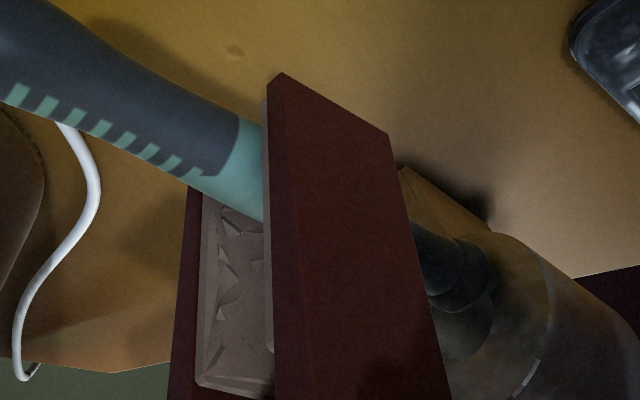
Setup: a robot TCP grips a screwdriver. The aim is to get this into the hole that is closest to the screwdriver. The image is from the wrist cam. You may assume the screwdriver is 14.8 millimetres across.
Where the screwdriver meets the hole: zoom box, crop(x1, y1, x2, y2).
crop(310, 110, 600, 400)
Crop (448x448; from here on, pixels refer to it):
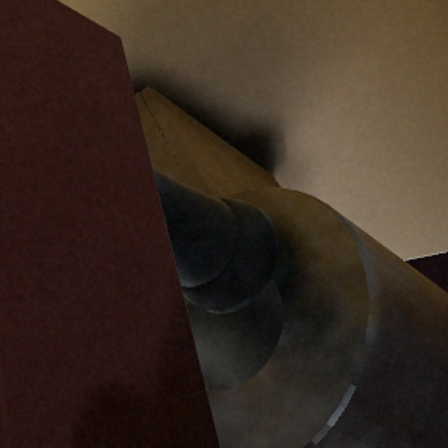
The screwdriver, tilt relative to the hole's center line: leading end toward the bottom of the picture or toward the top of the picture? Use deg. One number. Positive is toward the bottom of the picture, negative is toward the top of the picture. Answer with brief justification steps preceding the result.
Leading end at (238, 262)
10 mm back along its center line: (190, 237)
If it were straight, that would be at (189, 231)
The difference has a component of 4.5 px toward the bottom of the picture
At about 8.01 px/mm, that's 4.5 / 8.01 = 0.6 mm
Its back end leans asin(0.6 / 10) = 3° that way, so its leading end points toward the top of the picture
Answer: -3
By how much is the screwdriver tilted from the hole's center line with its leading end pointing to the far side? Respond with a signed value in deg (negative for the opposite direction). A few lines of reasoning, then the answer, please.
If it were straight, the screwdriver would be seen about 45° from end-on
It's seen about 41° from end-on
Its back end leans 45 - 41 = 4° to the near side, so its leading end points to the far side
Answer: +4
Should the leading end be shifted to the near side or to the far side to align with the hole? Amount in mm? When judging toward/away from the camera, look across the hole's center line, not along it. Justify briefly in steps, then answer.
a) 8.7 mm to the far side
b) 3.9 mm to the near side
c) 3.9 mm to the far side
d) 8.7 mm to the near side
Leading end at (238, 262), hole at (227, 326)
Gap along the axis ≈ 0.0 mm
Pushed straight in, it lands at (238, 263)
Its miss has a component of 22.8 px to the far side
Scale that way ≈ 5.82 px/mm
Offset = 22.8 / 5.82 = 3.9 mm
Answer: b
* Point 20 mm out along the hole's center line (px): (120, 265)
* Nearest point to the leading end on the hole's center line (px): (227, 326)
